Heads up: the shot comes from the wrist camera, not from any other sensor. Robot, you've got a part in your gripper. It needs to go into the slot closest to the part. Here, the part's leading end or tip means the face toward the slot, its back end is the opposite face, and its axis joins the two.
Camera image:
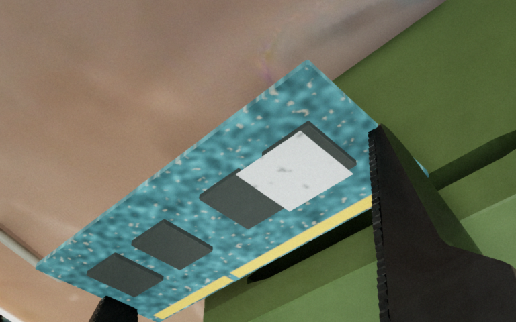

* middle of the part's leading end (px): (272, 259)
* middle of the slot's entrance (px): (371, 215)
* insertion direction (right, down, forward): [0.69, 0.51, 0.51]
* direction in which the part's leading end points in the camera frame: [0.69, 0.50, 0.52]
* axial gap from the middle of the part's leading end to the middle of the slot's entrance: 12.2 mm
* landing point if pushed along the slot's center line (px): (313, 284)
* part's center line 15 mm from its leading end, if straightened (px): (214, 223)
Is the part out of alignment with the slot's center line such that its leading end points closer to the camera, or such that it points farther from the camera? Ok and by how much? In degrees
1 deg farther
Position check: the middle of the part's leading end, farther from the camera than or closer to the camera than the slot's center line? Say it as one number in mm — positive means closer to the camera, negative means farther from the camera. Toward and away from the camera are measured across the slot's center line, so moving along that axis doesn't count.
-2.4
